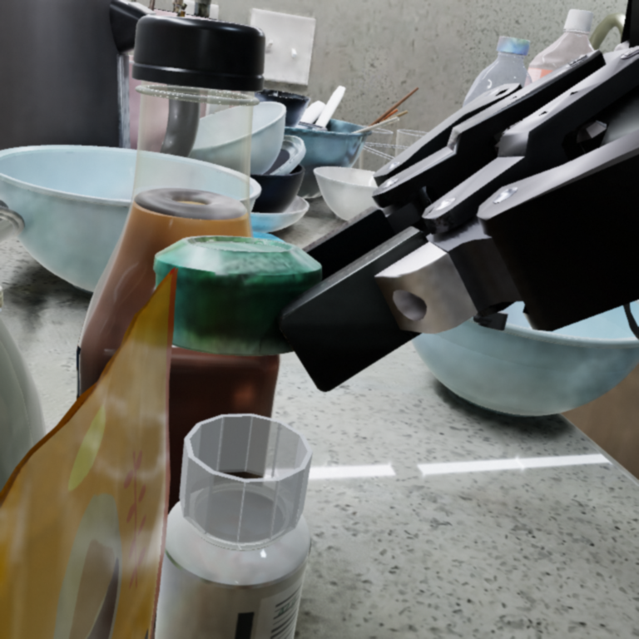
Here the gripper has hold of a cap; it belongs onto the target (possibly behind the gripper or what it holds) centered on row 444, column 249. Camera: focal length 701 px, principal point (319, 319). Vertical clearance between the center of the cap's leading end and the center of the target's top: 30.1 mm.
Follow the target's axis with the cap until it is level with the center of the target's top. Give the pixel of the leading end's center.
(224, 439)
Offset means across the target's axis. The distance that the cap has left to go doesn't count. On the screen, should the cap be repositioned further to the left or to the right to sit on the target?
It should be repositioned further to the right.
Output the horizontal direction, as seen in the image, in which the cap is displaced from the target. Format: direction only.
left
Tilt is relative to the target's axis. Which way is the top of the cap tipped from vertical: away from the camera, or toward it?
away
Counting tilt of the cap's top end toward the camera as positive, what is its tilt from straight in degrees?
-7°
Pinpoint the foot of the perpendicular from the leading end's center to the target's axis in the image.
(262, 340)
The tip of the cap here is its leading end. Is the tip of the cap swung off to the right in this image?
Yes.
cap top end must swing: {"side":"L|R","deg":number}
{"side":"R","deg":4}
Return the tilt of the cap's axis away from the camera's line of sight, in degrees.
75
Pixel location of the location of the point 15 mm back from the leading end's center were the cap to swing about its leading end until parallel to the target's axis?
(241, 278)
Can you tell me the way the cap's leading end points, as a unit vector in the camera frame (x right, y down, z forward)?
[-0.07, 0.97, 0.24]
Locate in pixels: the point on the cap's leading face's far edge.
(239, 316)
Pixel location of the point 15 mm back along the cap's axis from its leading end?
(238, 275)
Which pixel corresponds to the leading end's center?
(235, 335)
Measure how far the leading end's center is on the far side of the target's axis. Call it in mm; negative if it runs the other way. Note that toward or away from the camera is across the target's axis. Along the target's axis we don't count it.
1.4
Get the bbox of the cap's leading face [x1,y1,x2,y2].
[154, 316, 314, 358]
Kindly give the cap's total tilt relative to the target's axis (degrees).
8
